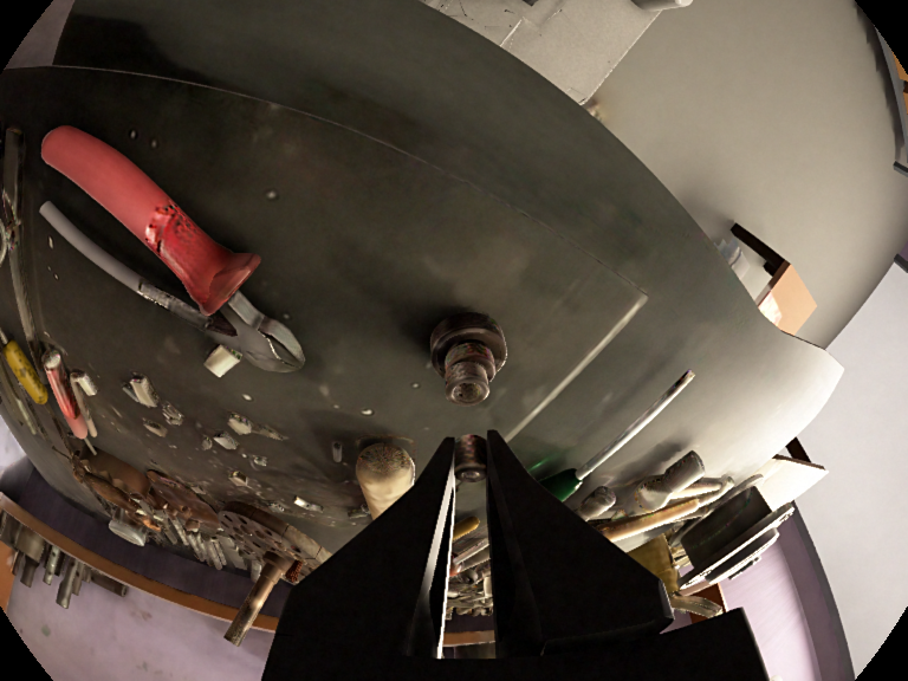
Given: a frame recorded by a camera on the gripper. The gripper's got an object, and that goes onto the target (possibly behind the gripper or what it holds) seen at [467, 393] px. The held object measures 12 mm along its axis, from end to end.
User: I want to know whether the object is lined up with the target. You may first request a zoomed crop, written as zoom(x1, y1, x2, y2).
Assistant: zoom(370, 350, 530, 510)
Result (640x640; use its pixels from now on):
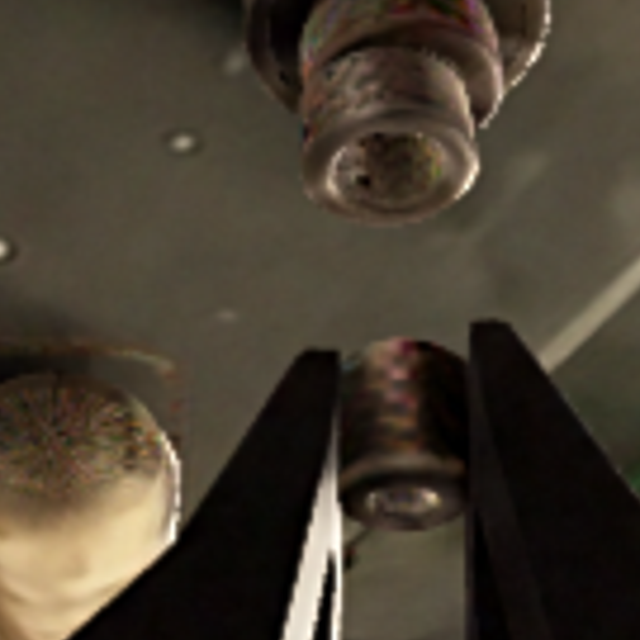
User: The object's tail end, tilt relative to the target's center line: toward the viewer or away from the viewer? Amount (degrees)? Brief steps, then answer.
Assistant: If it were straight, the object would be seen about 57° from end-on
It's seen about 57° from end-on
Its tail end leans 57 - 57 = 0°
So: 0°
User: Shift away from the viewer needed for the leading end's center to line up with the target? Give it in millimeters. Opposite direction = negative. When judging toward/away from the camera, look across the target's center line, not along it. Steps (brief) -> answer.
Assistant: Leading end at (403, 371), target at (390, 174)
Gap along the axis ≈ 19.9 mm
Pushed straight on, it lands at (382, 189)
Its miss has a component of 13.0 px away from the viewer
Scale that way ≈ 7.25 px/mm
Offset = 13.0 / 7.25 = 1.8 mm
So: -1.8
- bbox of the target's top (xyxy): [301, 113, 478, 231]
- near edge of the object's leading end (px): (398, 333)
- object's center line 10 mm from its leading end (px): (404, 478)
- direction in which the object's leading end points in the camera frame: [0.02, -0.66, 0.75]
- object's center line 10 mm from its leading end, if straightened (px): (416, 477)
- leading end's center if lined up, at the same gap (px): (413, 358)
